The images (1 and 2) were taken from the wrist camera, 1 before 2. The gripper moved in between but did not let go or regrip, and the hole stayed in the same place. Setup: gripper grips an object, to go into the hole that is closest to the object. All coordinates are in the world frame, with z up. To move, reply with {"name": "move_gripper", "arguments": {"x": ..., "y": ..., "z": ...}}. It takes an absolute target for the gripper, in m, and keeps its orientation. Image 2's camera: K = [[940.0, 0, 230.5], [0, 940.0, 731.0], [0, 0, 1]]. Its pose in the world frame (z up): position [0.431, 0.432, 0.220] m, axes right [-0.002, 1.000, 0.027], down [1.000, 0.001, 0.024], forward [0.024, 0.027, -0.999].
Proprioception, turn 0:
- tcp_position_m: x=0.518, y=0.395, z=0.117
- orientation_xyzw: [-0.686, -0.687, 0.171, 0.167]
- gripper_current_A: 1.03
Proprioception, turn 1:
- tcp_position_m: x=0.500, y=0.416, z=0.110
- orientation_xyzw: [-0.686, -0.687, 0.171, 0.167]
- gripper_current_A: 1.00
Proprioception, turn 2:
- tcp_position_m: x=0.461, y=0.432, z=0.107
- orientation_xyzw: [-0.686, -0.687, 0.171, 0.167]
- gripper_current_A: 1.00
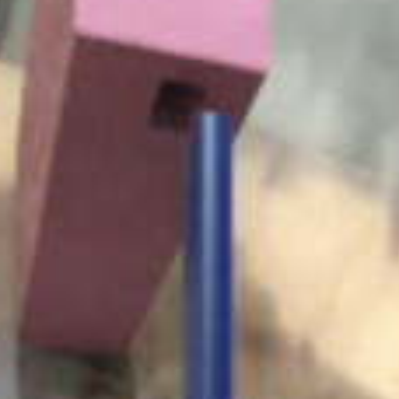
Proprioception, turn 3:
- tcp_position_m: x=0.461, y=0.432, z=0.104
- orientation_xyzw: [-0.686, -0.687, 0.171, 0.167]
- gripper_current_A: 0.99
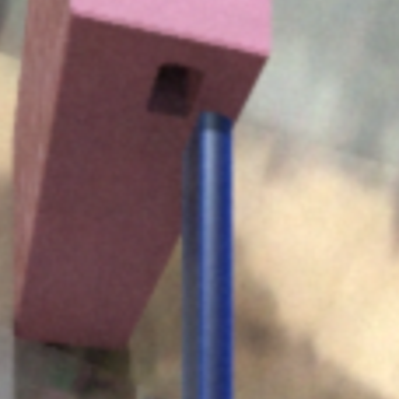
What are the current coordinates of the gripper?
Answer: x=0.461, y=0.432, z=0.104
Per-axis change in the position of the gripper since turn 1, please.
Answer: x=-0.039, y=0.016, z=-0.006
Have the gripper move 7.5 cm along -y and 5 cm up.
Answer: {"name": "move_gripper", "arguments": {"x": 0.461, "y": 0.357, "z": 0.154}}
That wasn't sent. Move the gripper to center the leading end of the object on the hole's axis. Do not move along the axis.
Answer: {"name": "move_gripper", "arguments": {"x": 0.461, "y": 0.428, "z": 0.106}}
